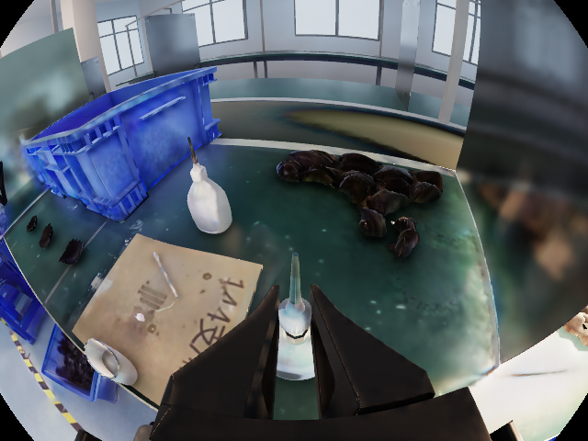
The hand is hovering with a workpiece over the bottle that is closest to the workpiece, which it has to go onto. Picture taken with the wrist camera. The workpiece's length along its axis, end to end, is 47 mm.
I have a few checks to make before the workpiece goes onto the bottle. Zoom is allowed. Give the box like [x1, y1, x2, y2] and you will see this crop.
[230, 250, 340, 360]
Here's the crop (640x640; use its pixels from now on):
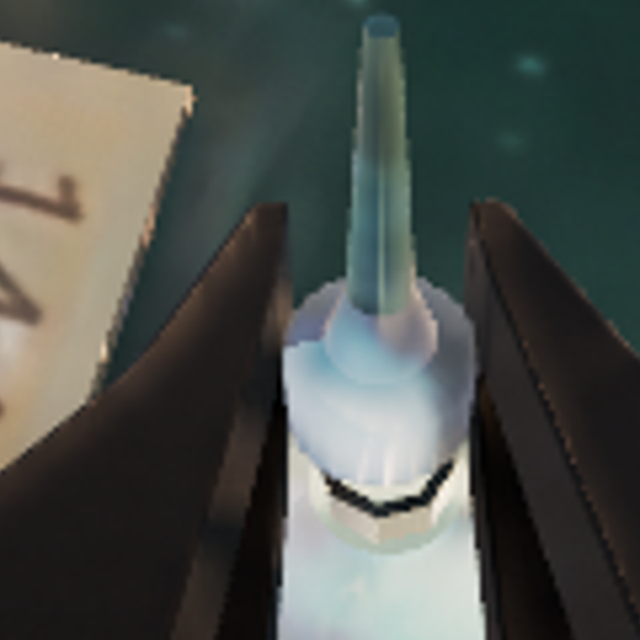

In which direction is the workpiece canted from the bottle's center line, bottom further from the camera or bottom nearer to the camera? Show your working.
Bottom at (379, 407)
30 mm back along its center line: (379, 195)
If it were straight, that would be at (370, 245)
The difference has a component of 51.2 px further from the camera
At about 12.55 px/mm, that's 51.2 / 12.55 = 4.1 mm
Its top leans asin(4.1 / 30) = 8° that way, so its bottom points nearer to the camera
Answer: Nearer

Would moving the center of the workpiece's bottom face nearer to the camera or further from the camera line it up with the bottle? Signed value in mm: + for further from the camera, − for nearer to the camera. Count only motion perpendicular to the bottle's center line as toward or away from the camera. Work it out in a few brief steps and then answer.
Bottom at (379, 407), bottle at (385, 453)
Gap along the axis ≈ 3.1 mm
Pushed straight on, it lands at (380, 419)
Its miss has a component of 33.5 px further from the camera
Scale that way ≈ 10.39 px/mm
Offset = 33.5 / 10.39 = 3.2 mm
Answer: -3.2
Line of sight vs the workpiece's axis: 30°
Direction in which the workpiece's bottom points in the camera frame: [0.00, 0.81, 0.59]
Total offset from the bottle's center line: 3.2 mm
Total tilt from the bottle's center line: 8°
